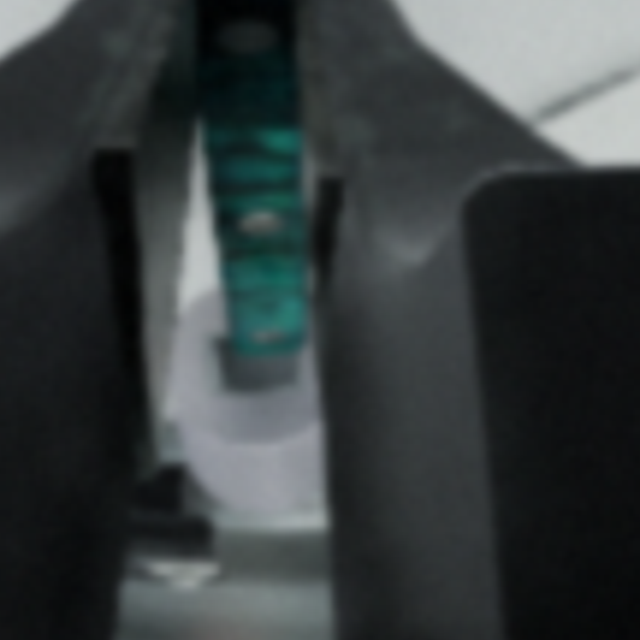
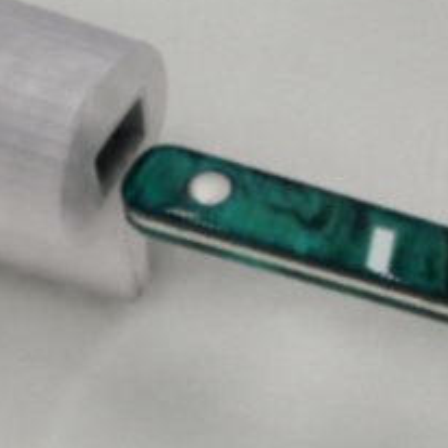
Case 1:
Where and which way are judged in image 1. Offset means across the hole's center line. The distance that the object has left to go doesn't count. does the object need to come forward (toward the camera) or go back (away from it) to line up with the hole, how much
forward, 4 mm
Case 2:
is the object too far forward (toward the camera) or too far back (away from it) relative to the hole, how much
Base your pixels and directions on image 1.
too far back, 4 mm
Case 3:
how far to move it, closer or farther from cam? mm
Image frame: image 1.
closer, 4 mm
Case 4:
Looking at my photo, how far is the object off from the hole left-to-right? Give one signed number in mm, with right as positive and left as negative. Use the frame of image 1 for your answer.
+3 mm
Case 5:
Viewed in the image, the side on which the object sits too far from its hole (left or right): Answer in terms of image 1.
Right
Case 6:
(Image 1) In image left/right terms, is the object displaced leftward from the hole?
No
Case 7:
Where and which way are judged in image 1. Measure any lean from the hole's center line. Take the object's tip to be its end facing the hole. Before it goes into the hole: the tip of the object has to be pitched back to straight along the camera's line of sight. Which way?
Toward the lens
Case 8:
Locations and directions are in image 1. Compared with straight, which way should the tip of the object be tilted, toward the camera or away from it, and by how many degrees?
Toward the camera, 2°
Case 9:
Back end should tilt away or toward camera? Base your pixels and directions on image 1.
away
